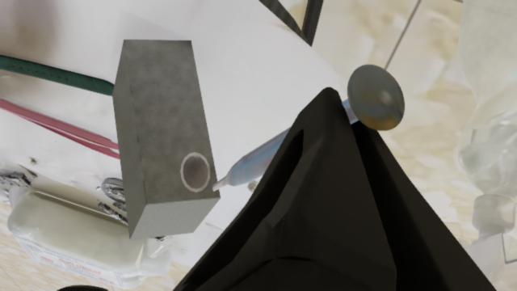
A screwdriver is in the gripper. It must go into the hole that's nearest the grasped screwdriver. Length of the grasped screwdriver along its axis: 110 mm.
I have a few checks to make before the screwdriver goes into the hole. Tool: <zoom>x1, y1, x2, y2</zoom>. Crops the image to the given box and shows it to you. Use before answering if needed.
<zoom>130, 110, 290, 270</zoom>
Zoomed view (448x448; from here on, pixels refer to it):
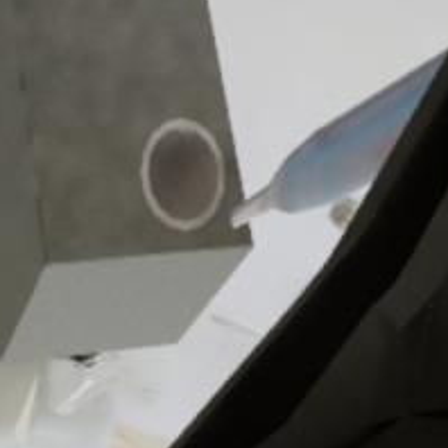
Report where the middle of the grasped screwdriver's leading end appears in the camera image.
(234, 218)
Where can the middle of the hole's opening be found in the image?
(183, 173)
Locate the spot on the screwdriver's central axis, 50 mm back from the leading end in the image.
(387, 134)
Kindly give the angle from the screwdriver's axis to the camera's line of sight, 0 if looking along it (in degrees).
24.1 deg
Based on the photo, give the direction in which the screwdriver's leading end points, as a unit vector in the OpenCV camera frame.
[-0.43, 0.26, 0.86]
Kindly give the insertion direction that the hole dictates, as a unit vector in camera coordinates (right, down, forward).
[-0.32, 0.41, 0.85]
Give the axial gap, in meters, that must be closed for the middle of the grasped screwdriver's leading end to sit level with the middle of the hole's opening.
0.0115 m
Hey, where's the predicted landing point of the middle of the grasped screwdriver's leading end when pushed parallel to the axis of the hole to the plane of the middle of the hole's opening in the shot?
(214, 245)
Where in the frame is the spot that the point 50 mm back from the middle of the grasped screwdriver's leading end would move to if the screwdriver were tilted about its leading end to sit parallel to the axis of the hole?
(342, 70)
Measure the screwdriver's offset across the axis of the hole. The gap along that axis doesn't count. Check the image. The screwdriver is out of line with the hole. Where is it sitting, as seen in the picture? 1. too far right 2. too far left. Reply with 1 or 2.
1
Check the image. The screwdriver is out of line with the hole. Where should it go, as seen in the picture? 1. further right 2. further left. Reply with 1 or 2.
2
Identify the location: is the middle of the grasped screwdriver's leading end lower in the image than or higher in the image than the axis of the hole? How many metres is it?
Lower, 0.0110 m
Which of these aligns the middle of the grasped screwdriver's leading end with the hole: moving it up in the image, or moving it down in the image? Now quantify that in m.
Up, 0.0110 m
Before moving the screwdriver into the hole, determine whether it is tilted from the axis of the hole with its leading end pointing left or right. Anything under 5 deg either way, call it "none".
Left
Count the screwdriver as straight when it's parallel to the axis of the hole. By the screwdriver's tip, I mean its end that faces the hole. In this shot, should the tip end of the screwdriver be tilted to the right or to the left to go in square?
It should be tilted to the right.
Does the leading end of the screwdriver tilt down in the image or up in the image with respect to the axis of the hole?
Up
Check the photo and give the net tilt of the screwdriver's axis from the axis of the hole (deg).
10.6 deg
